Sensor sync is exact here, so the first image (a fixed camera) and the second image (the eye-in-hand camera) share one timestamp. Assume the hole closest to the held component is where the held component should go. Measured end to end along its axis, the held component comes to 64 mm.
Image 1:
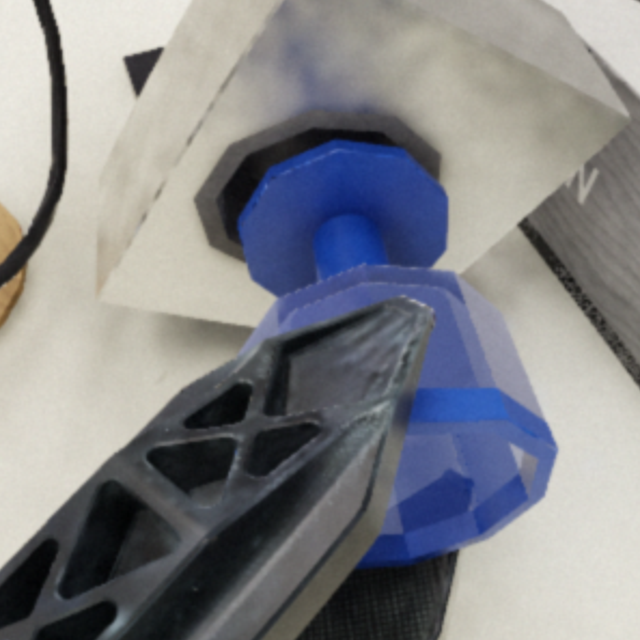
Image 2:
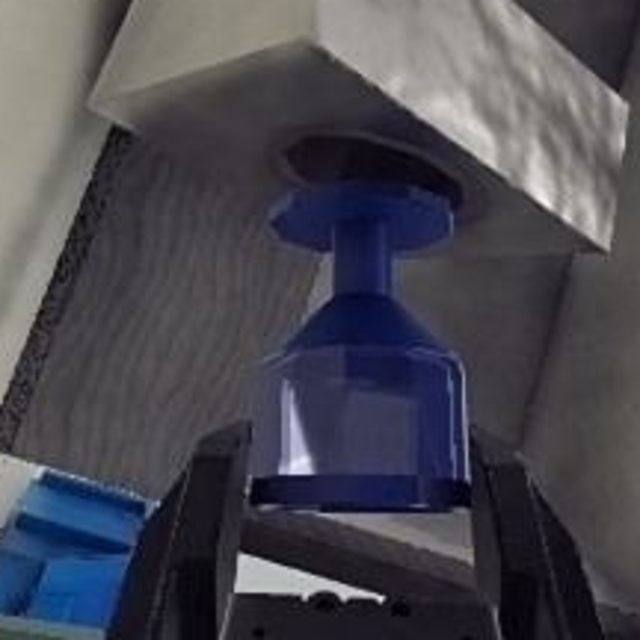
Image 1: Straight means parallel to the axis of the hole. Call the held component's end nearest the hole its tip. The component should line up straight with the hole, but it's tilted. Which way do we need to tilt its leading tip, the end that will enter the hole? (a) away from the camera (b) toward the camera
b
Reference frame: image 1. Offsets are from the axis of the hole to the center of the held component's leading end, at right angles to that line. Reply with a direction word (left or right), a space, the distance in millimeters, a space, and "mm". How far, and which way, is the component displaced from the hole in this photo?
right 4 mm
